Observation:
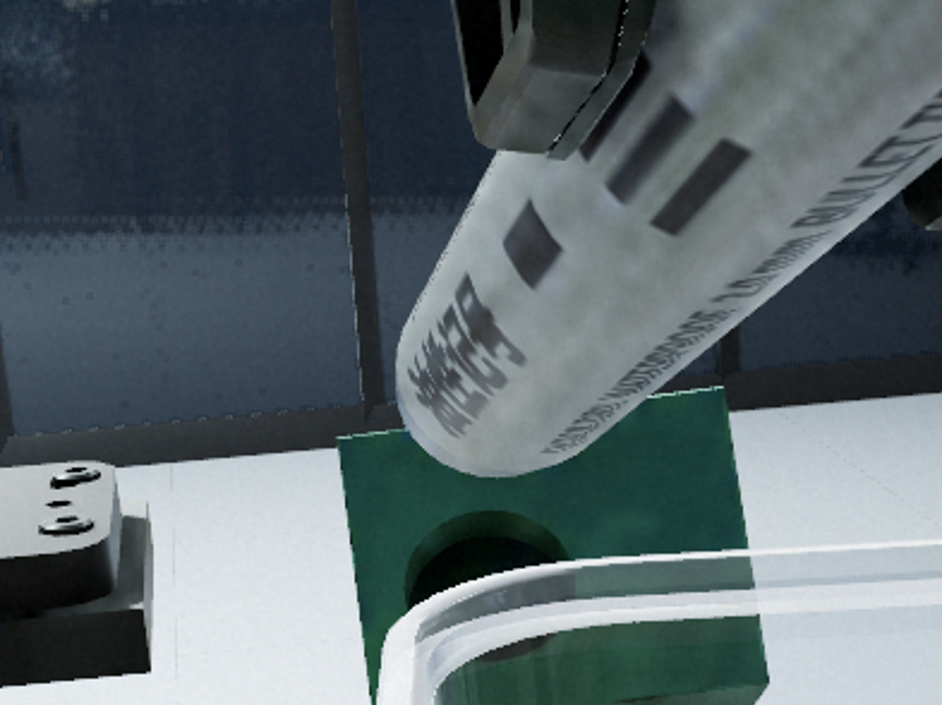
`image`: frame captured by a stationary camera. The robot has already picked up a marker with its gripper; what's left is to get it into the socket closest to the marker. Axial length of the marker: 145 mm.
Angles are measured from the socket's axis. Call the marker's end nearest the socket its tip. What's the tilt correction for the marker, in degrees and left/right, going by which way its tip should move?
11° right
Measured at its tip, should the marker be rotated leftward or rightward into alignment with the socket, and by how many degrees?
Rightward, 11°
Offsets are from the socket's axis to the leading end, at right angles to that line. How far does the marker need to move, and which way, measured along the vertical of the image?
3.1 mm toward the bottom
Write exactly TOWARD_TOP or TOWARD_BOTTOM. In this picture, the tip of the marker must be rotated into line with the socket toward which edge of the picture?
TOWARD_BOTTOM
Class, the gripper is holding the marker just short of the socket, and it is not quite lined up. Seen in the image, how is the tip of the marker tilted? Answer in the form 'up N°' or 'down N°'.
up 6°
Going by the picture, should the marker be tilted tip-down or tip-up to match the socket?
tip-down
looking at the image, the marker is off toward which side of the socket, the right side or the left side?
the right side
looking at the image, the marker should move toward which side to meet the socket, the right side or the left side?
the left side
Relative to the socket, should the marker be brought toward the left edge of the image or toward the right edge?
It should be brought toward the left edge.
